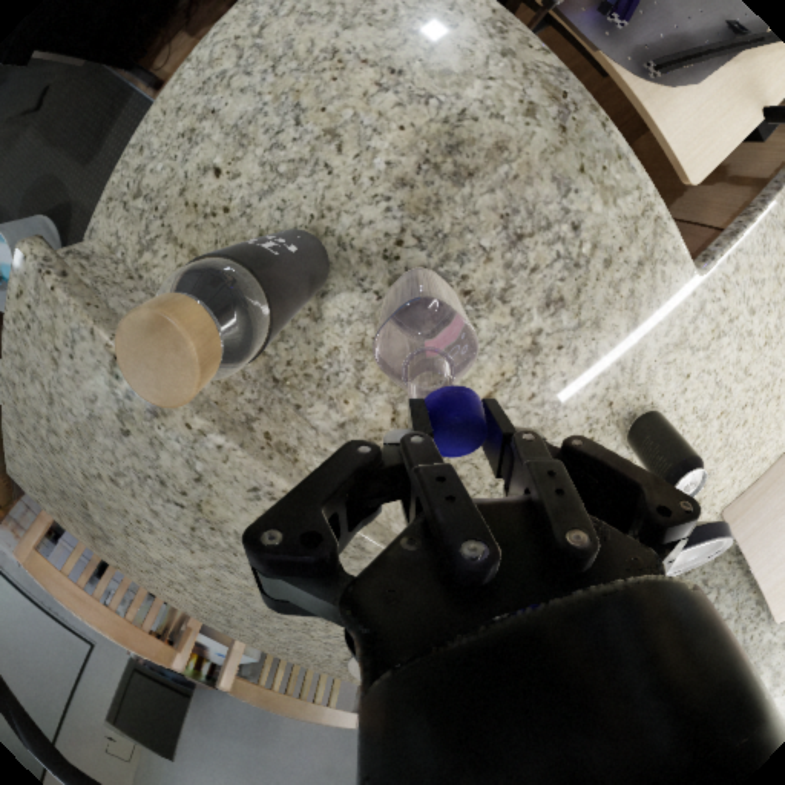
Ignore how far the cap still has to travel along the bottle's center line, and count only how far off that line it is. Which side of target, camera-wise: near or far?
Near.

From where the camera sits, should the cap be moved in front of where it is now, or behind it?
behind

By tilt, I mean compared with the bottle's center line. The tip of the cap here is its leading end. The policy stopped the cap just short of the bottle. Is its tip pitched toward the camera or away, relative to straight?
Its tip is pitched toward the camera.

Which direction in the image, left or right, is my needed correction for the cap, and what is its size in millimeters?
Left, 8.9 mm

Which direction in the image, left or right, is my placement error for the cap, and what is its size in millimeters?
Right, 8.9 mm

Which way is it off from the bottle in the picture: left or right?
Right
